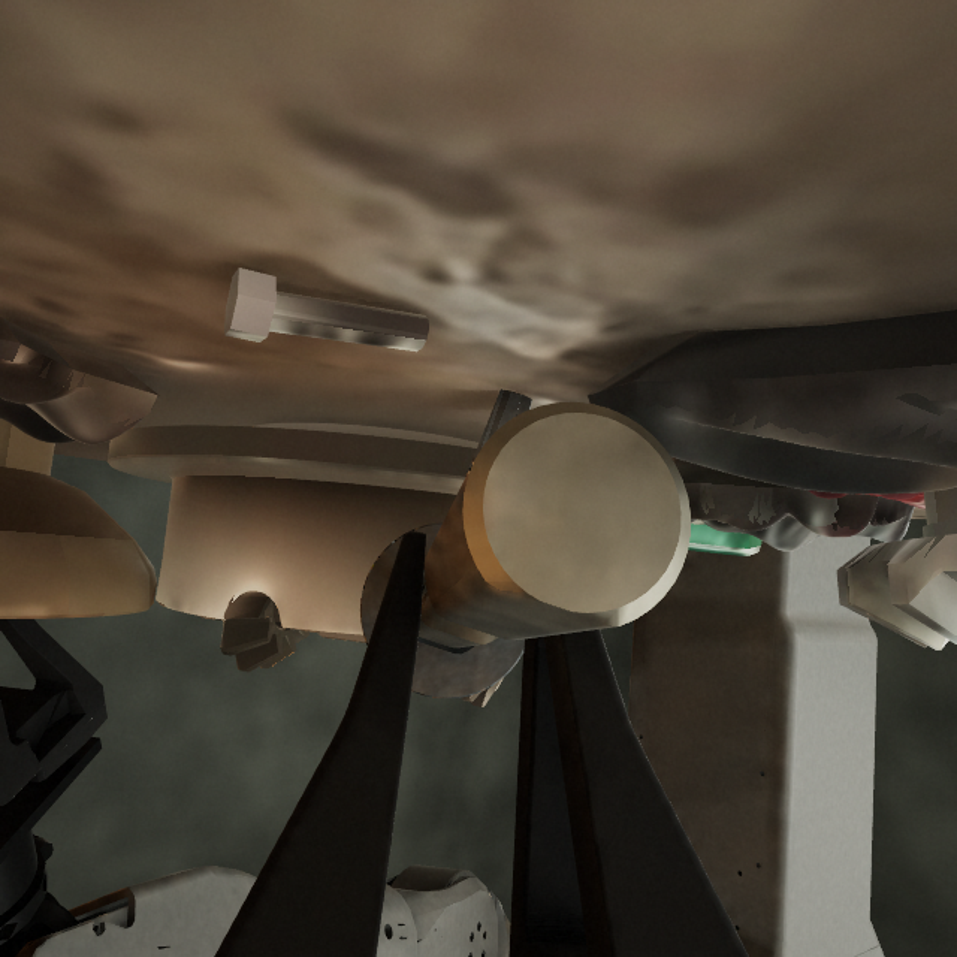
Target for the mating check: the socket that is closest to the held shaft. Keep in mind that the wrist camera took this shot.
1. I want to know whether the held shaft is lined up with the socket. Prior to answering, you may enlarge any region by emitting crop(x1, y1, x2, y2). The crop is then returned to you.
crop(330, 490, 570, 730)
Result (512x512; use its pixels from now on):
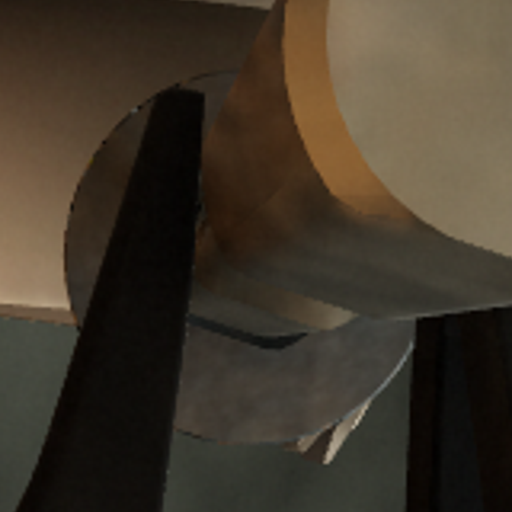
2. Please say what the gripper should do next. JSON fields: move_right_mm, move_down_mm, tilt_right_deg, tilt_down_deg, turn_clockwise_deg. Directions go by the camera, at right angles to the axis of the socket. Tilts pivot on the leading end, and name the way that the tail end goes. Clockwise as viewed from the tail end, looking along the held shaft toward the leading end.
{"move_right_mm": 0.4, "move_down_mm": 0.3, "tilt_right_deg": -10, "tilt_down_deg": 7, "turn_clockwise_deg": 0}
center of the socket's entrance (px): [248, 254]
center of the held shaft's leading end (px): [243, 253]
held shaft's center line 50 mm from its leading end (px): [295, 216]
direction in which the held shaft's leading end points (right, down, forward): [-0.13, 0.23, 0.96]
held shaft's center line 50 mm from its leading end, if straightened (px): [197, 286]
